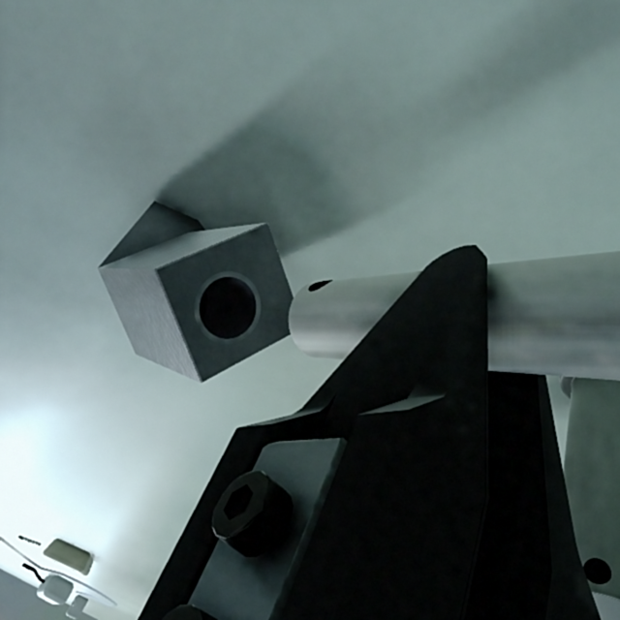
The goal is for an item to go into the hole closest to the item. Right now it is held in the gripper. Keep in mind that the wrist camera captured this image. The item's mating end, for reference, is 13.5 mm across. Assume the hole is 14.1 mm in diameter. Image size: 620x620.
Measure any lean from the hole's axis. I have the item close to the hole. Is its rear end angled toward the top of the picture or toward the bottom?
Top
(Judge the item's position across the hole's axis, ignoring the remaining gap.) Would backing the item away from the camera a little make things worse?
Yes
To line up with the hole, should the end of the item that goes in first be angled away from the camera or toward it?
away
